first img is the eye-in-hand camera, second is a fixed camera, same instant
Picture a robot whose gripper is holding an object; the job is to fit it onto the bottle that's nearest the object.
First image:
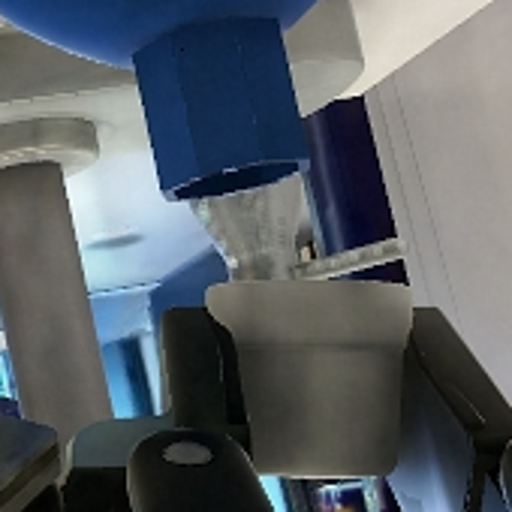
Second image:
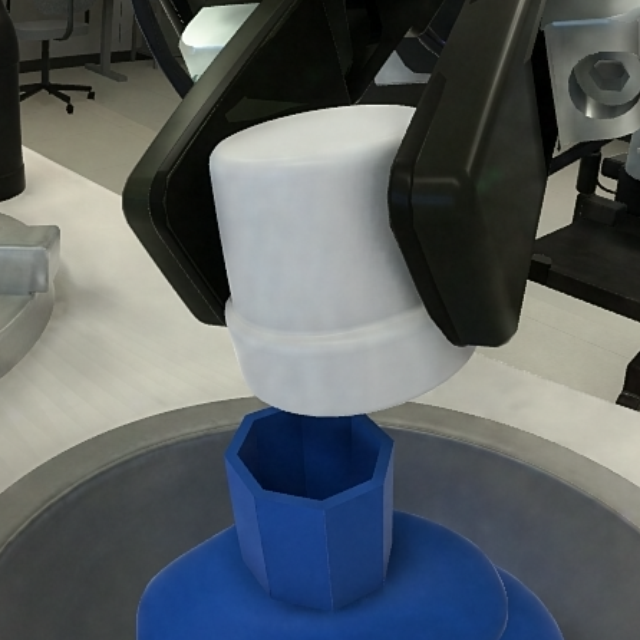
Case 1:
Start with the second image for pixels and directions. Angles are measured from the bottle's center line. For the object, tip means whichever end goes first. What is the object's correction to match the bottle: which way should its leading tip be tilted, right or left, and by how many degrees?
Left, 13 degrees
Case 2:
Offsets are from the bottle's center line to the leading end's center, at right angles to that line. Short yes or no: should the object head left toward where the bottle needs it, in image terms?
Yes
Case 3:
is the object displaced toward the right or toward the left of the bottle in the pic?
toward the right
